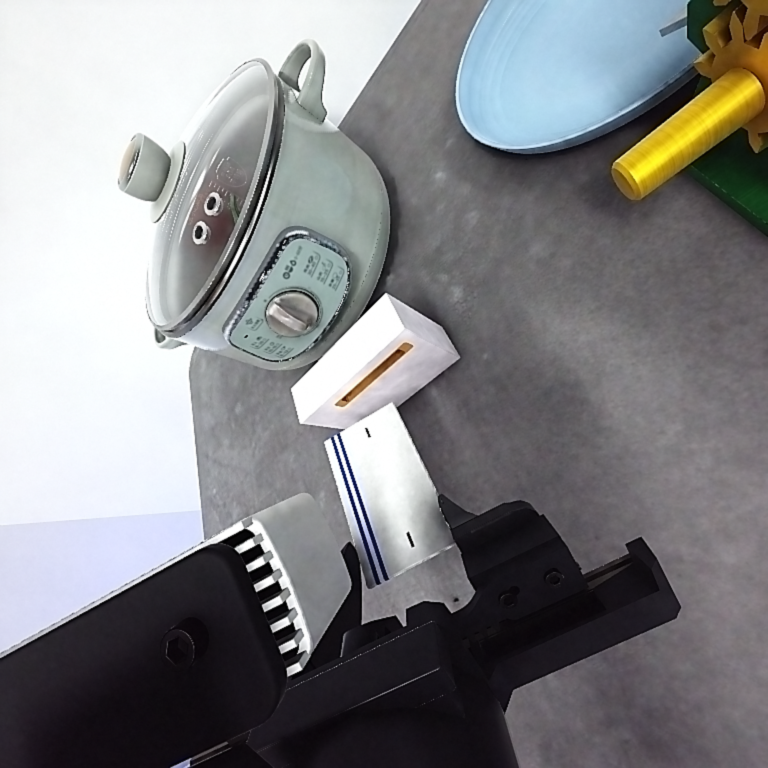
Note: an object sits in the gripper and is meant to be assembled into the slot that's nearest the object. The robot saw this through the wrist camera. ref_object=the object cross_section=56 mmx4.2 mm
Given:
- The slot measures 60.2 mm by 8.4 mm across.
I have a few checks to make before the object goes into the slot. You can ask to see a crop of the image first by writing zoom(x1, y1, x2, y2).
zoom(160, 270, 470, 580)
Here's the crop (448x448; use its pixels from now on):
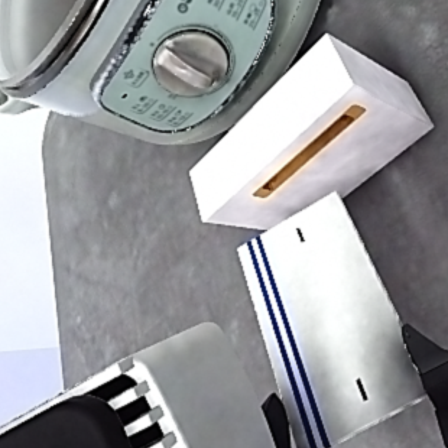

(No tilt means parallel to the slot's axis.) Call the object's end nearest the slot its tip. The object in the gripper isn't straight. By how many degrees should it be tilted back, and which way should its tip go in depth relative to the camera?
7°, tip toward the camera
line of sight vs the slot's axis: 58°
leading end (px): (287, 220)

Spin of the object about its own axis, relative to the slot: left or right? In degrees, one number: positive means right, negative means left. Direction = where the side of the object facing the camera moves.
21

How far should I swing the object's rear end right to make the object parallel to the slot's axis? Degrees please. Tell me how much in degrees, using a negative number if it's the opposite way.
-1
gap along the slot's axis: 2.28 cm
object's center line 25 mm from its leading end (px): (304, 264)
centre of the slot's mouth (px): (306, 154)

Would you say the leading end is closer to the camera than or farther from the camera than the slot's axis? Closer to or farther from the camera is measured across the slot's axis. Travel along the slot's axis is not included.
farther

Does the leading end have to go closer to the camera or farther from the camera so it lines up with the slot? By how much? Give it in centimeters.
1.28 cm closer
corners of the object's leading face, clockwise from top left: (237, 246), (334, 190), (337, 194), (242, 249)
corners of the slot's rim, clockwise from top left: (260, 188), (344, 113), (355, 118), (272, 190)
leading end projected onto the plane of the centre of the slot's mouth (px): (273, 182)
